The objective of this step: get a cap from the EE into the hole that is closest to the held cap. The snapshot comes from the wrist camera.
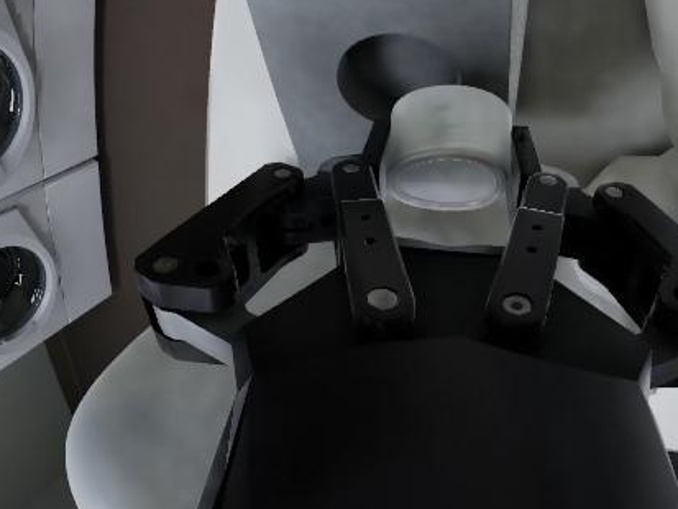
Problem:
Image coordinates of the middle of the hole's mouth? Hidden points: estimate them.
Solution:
(398, 84)

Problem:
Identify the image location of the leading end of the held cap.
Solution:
(451, 121)

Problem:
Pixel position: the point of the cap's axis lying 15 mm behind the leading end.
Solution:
(450, 156)

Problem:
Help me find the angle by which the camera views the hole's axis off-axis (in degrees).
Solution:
42

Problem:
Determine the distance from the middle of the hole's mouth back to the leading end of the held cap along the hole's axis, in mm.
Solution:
5.7

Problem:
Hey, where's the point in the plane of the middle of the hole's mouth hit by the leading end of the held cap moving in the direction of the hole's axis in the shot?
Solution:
(452, 110)

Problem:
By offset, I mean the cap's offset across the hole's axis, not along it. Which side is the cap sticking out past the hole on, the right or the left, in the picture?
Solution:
right

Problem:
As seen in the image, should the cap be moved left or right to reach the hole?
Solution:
Left

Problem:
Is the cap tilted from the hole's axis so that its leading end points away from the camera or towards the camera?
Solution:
Towards

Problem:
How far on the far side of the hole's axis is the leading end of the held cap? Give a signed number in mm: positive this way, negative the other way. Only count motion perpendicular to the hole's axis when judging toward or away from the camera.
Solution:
10.4

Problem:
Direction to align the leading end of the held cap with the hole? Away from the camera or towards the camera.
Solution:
Towards
